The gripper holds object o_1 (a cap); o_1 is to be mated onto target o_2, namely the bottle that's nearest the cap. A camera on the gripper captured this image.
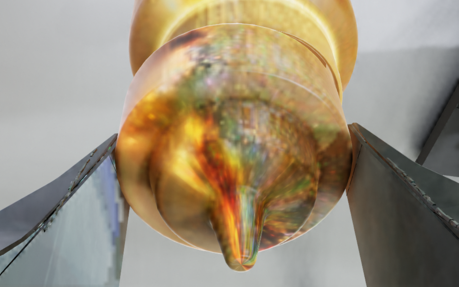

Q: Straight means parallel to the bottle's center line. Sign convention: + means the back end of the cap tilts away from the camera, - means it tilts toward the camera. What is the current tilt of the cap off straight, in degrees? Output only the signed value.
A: -5
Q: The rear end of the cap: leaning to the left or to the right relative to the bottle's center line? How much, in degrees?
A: 1° left
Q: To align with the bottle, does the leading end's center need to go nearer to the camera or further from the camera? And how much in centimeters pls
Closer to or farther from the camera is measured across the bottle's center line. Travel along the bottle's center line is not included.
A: 0.01 cm nearer
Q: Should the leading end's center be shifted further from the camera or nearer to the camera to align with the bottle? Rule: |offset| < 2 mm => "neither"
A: neither
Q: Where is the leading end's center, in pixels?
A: (231, 121)
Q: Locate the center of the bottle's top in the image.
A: (249, 108)
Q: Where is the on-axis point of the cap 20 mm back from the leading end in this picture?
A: (233, 168)
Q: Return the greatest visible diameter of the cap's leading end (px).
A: 216
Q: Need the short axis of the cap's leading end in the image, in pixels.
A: 180
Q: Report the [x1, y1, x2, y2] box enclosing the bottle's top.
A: [155, 25, 343, 176]
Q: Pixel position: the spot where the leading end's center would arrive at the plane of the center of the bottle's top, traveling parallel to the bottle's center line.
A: (230, 111)
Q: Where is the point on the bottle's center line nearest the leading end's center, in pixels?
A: (250, 119)
